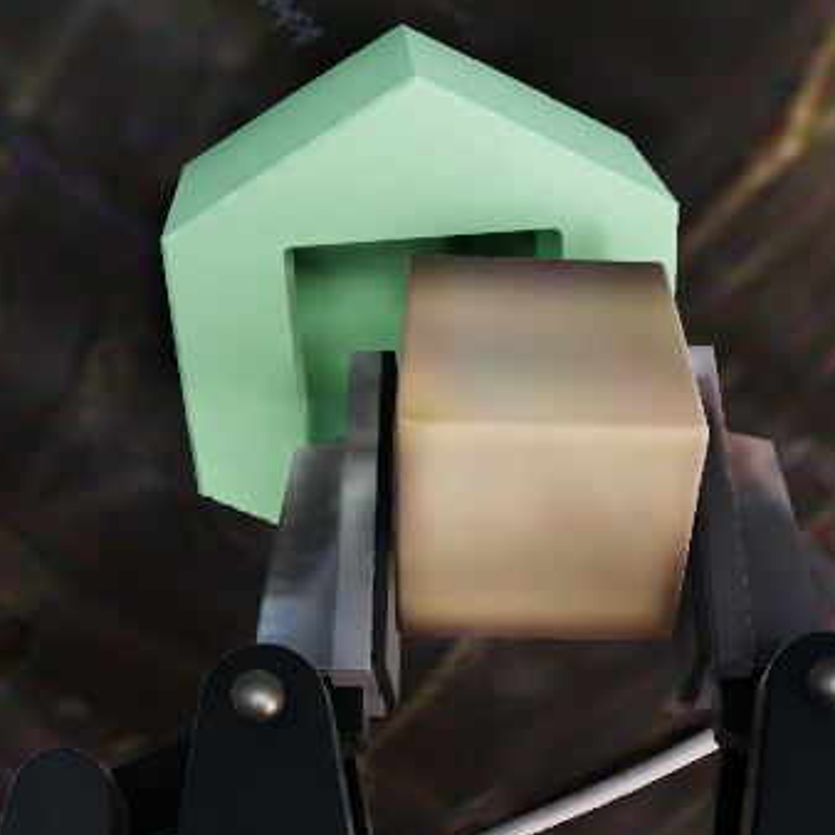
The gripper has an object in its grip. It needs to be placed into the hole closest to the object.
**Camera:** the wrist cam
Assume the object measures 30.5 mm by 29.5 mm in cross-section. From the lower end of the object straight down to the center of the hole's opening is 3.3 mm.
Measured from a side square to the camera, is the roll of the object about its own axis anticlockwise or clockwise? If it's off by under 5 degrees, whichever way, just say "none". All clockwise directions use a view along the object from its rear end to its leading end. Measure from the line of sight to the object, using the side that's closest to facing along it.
clockwise

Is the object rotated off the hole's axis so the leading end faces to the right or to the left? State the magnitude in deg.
right, 8 degrees

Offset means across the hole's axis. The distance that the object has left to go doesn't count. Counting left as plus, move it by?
12.3 mm

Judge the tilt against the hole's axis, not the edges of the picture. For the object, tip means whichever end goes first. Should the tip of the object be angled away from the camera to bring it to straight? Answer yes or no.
yes

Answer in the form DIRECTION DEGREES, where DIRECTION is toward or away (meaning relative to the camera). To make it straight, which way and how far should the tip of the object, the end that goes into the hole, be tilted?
away 4

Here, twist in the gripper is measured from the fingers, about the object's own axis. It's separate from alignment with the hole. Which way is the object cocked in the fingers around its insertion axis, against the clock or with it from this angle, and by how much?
With the clock, 3°

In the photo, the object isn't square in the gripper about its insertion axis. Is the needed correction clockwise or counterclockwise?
Counterclockwise

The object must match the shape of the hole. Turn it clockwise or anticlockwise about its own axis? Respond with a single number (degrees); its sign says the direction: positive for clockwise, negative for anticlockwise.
-3

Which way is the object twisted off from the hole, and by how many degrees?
Clockwise, 3°
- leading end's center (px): (531, 359)
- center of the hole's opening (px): (429, 358)
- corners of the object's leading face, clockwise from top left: (409, 251), (665, 258), (640, 454), (408, 449)
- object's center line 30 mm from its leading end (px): (542, 517)
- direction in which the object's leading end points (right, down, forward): [-0.01, -0.47, 0.88]
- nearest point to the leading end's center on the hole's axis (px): (431, 370)
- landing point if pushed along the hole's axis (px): (527, 347)
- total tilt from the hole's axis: 9 degrees
